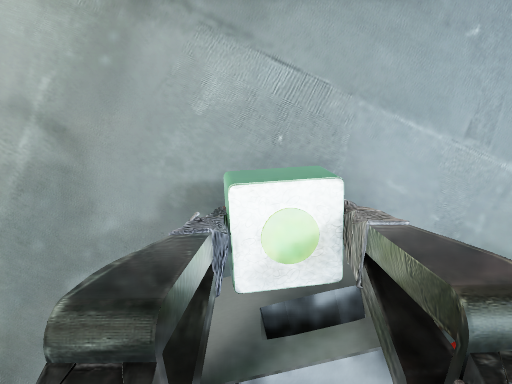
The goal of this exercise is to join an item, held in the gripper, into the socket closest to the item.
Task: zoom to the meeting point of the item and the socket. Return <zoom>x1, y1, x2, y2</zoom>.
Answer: <zoom>150, 104, 430, 384</zoom>
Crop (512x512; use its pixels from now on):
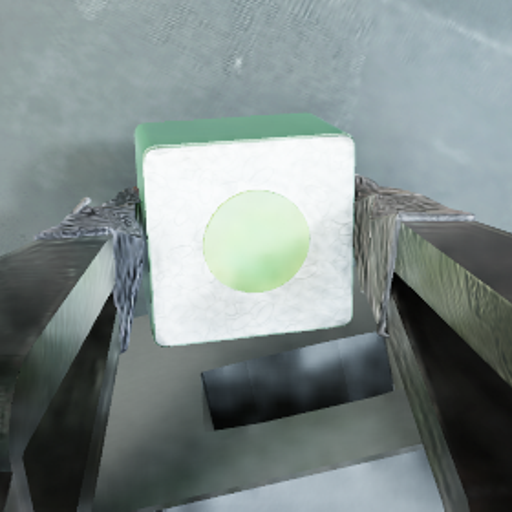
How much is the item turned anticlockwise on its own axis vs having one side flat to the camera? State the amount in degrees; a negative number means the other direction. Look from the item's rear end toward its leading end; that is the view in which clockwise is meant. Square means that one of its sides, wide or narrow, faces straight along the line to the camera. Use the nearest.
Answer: 12.1
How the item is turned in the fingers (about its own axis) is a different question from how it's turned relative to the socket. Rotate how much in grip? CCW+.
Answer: -9.7°
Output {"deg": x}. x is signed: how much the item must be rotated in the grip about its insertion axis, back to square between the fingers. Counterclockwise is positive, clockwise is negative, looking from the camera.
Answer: {"deg": -9.7}
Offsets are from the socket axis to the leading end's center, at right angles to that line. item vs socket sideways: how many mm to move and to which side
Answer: 8.6 mm, right
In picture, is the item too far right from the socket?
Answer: No
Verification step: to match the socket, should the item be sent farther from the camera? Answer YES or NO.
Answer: NO
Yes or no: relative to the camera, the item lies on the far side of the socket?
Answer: Yes
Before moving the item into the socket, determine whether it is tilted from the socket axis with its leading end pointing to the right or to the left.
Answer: Left
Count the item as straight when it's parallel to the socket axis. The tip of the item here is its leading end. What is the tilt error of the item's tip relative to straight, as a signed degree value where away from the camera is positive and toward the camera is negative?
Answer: +4.3°
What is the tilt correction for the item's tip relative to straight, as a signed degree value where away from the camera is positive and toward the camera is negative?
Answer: -4.3°
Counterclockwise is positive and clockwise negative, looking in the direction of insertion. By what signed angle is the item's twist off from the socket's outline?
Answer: +6.3°
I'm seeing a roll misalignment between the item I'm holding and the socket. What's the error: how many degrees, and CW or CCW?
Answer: 6.3° CCW
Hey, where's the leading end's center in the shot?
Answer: x=242, y=312
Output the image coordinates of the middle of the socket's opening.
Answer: x=302, y=377
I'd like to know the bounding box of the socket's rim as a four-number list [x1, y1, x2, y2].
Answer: [198, 328, 426, 436]
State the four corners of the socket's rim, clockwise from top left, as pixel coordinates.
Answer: x=198, y=371, x=384, y=328, x=426, y=384, x=205, y=436
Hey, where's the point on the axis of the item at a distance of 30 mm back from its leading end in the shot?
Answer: x=238, y=164
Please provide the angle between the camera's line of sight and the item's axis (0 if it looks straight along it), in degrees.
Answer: 64.2 degrees
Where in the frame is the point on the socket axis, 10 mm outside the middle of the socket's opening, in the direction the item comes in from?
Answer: x=292, y=330
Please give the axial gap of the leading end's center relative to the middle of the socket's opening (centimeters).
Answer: 1.45 cm
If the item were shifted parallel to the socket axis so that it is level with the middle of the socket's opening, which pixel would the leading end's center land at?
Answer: x=257, y=379
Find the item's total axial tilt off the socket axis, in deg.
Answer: 11.3 degrees
